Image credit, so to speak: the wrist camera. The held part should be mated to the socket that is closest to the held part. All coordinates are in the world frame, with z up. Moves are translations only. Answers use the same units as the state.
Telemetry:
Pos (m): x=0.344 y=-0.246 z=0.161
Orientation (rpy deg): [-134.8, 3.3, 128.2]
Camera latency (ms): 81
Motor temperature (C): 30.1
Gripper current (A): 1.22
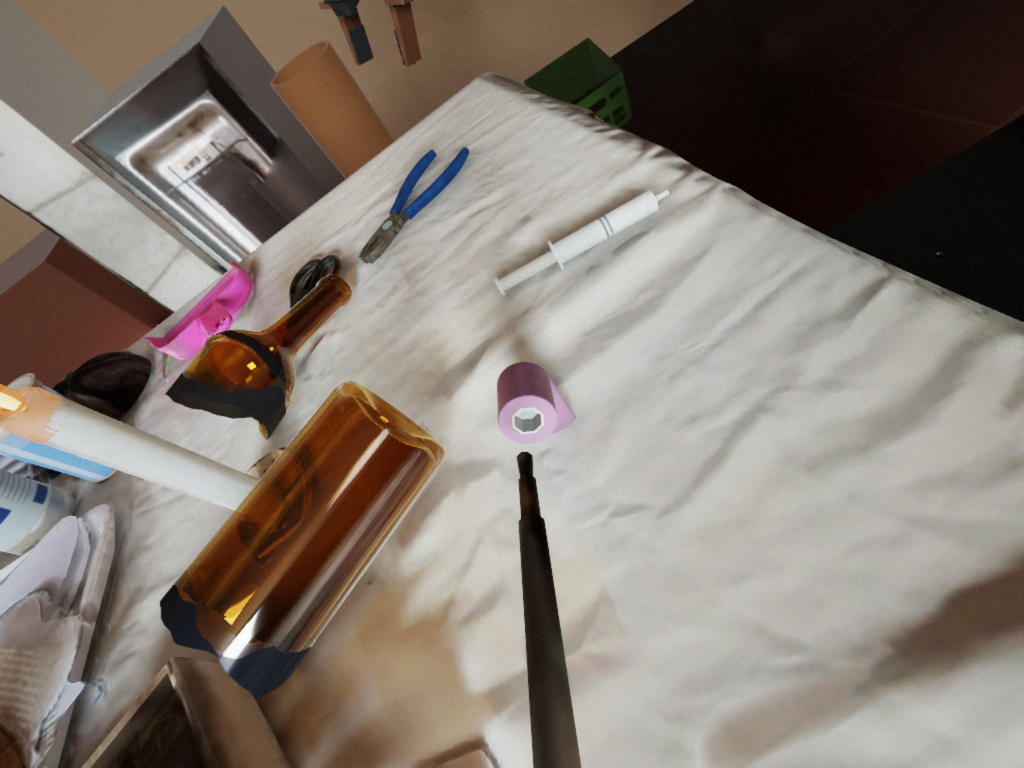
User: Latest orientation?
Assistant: [-134.8, 3.3, 128.2]
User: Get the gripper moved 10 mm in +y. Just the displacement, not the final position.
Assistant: x=0.000 y=0.010 z=0.000
